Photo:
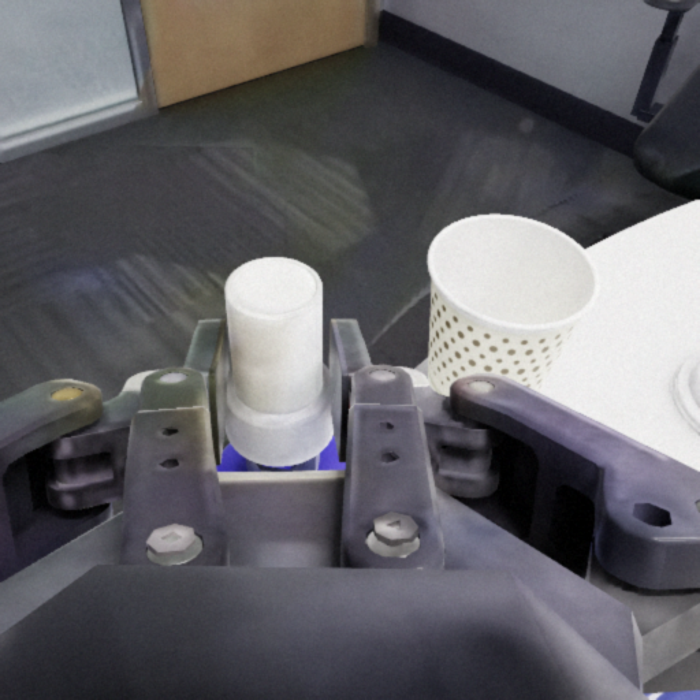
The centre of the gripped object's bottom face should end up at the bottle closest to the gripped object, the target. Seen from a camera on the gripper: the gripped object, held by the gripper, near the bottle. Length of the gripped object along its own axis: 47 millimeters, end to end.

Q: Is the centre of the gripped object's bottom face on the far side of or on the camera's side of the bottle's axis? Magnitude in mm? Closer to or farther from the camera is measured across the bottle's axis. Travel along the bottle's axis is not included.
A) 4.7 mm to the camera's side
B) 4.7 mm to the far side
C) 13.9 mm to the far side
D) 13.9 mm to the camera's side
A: D

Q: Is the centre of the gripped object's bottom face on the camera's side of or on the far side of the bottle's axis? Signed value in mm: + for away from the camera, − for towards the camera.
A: -13.9

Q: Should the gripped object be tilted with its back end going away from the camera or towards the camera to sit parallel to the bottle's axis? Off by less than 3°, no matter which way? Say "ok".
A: ok

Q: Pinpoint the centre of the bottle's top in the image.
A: [282, 442]

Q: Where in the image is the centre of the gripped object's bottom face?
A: [280, 423]

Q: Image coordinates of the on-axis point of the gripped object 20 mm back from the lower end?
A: [278, 370]

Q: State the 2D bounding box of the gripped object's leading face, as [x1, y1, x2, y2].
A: [225, 384, 335, 467]

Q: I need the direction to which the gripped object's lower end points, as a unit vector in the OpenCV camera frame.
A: [-0.04, 0.72, 0.69]

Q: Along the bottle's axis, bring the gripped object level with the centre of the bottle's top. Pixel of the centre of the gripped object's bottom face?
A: [283, 480]

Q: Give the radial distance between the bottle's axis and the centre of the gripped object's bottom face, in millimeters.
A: 13.9

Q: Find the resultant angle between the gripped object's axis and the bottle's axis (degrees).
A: 1
